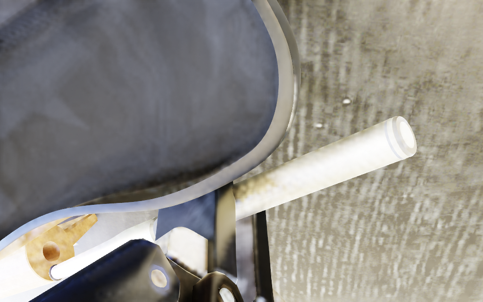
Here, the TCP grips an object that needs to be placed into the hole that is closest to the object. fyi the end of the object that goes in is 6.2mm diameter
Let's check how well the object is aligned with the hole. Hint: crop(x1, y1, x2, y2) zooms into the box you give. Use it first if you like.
crop(0, 152, 150, 302)
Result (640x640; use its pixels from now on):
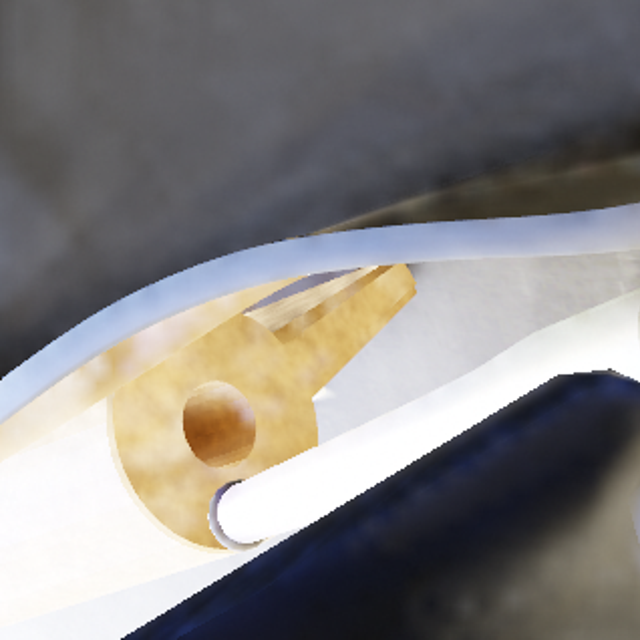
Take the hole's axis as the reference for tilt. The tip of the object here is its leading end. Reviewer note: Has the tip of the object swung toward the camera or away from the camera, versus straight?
The tip has swung 7° away from the camera.
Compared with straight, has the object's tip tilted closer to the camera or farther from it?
Farther from the camera.
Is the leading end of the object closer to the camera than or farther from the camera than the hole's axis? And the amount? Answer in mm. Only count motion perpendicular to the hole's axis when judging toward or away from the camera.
Closer, 9.4 mm
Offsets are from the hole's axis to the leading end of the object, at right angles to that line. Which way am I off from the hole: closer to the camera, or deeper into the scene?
Closer to the camera.
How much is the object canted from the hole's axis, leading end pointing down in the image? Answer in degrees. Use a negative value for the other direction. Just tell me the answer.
2
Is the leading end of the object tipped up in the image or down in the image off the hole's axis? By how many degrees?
Down, 2°
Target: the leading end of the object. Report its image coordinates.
(238, 516)
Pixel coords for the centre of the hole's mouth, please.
(219, 425)
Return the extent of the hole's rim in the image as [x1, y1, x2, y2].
[182, 381, 255, 469]
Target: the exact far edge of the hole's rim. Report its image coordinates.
(254, 414)
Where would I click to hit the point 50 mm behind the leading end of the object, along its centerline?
(611, 370)
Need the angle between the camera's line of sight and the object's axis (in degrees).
33°
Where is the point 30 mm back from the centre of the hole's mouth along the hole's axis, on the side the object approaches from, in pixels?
(450, 342)
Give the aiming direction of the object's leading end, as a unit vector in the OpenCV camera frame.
[-0.74, 0.34, 0.58]
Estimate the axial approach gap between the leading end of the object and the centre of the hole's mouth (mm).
10.0 mm
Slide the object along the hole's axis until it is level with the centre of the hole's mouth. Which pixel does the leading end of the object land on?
(163, 541)
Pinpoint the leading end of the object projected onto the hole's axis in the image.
(293, 399)
